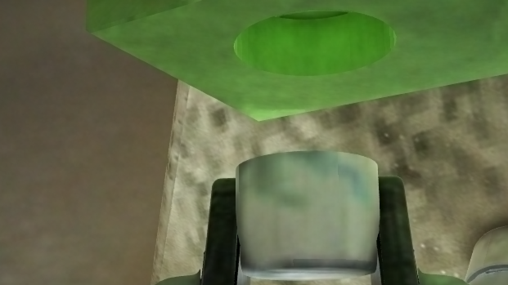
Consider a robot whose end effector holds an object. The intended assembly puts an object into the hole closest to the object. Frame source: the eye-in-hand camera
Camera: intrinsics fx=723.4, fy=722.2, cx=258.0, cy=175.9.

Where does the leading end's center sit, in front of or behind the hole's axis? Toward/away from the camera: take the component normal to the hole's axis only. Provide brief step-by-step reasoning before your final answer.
Leading end at [306, 169], hole at [314, 46]
Gap along the axis ≈ 21.6 mm
Pushed straight in, it lands at [302, 76]
Its miss has a component of 29.6 px away from the viewer
Scale that way ≈ 1.8 px/mm
Offset = 29.6 / 1.8 = 16.4 mm
So: behind
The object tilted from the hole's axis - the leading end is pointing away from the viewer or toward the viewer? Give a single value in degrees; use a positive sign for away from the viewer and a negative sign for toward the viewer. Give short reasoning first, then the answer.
If it were straight, the object would be seen about 76° from end-on
It's seen about 76° from end-on
Its back end leans 76 - 76 = 0°
So: 0
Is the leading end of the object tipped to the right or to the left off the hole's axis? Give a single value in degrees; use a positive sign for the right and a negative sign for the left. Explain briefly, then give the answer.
Leading end at [306, 169]
20 mm back along its center line: [308, 261]
If it were straight, that would be at [309, 261]
The difference has a component of 0.7 px to the left
At about 4.75 px/mm, that's 0.7 / 4.75 = 0.1 mm
Its back end leans asin(0.1 / 20) = 0° that way
So: 0
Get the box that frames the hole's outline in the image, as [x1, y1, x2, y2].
[234, 9, 396, 75]
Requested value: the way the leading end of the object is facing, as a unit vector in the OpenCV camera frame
[-0.01, -0.97, 0.24]
